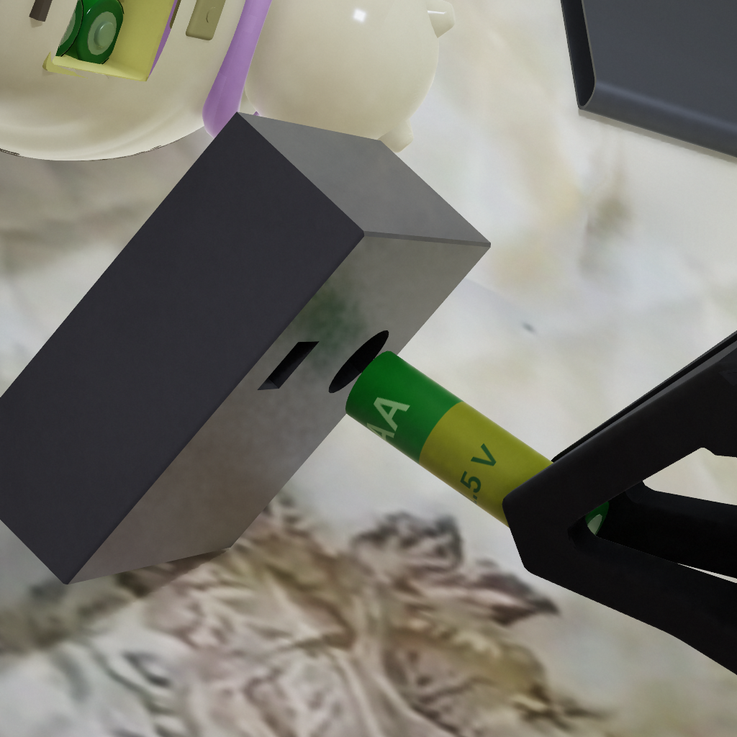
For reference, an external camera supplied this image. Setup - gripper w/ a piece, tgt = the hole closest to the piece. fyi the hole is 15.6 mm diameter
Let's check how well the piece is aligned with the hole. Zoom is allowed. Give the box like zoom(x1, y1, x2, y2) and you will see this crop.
zoom(230, 290, 520, 580)
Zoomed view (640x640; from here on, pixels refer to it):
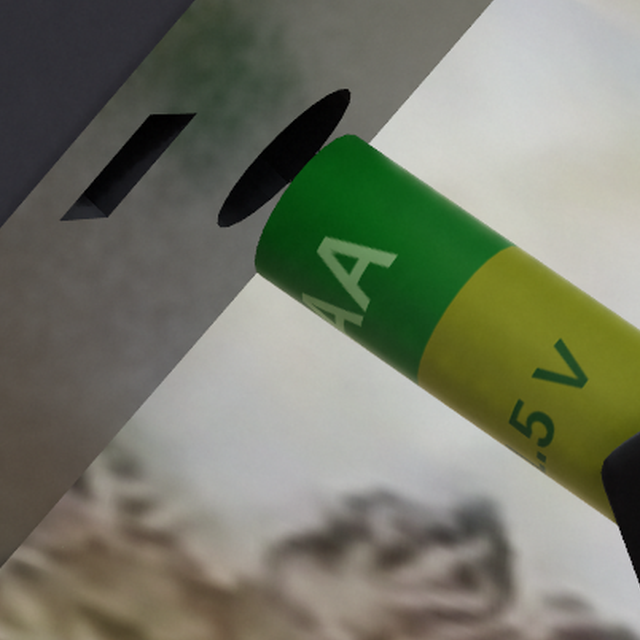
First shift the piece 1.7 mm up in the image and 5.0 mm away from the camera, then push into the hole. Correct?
Not yet. Swing the piece's tail end 9° down in the image and 7° away from the camera, pivoting on its leading end. Then make that move, and guide it straight in.
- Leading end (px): (294,196)
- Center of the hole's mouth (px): (284,158)
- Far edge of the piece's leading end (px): (315,213)
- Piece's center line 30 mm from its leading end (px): (585,397)
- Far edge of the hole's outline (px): (298,172)
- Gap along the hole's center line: 4.0 mm
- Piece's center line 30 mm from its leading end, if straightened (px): (556,445)
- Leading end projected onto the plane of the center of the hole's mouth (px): (260,163)
